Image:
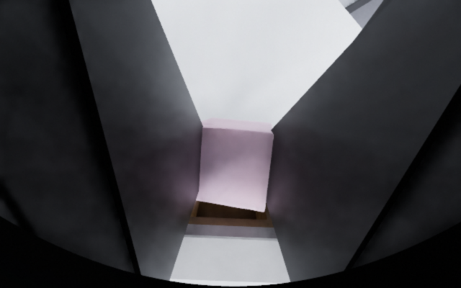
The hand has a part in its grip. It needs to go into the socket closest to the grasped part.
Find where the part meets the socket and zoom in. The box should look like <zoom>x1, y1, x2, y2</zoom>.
<zoom>140, 70, 310, 240</zoom>
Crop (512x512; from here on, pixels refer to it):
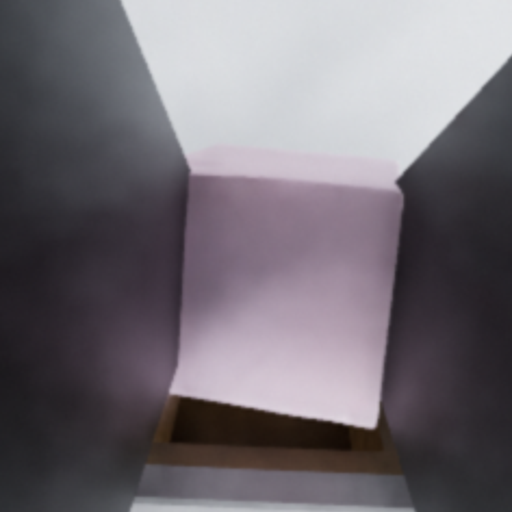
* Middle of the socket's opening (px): [266, 371]
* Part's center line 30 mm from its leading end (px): [290, 187]
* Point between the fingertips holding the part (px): [274, 246]
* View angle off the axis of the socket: 52 degrees
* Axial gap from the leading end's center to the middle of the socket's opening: 4 mm
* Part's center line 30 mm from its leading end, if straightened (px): [287, 195]
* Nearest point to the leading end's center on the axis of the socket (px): [267, 354]
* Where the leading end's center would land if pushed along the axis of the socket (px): [275, 373]
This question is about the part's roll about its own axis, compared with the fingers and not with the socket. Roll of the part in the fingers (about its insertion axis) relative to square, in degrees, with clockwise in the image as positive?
11°
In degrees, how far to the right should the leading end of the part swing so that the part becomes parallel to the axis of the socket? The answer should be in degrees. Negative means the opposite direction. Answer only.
+1
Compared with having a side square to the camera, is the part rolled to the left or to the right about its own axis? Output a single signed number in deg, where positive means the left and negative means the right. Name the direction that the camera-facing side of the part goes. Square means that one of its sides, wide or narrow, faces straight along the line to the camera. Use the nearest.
+8
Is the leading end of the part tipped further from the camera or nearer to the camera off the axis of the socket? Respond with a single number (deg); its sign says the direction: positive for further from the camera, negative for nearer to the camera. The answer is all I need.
-9
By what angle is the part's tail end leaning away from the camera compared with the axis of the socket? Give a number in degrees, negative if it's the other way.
+9
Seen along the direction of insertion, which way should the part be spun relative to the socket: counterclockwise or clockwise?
It should be spun counterclockwise.
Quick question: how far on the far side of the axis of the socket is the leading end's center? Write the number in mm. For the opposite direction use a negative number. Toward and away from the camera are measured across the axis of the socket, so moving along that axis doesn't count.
0
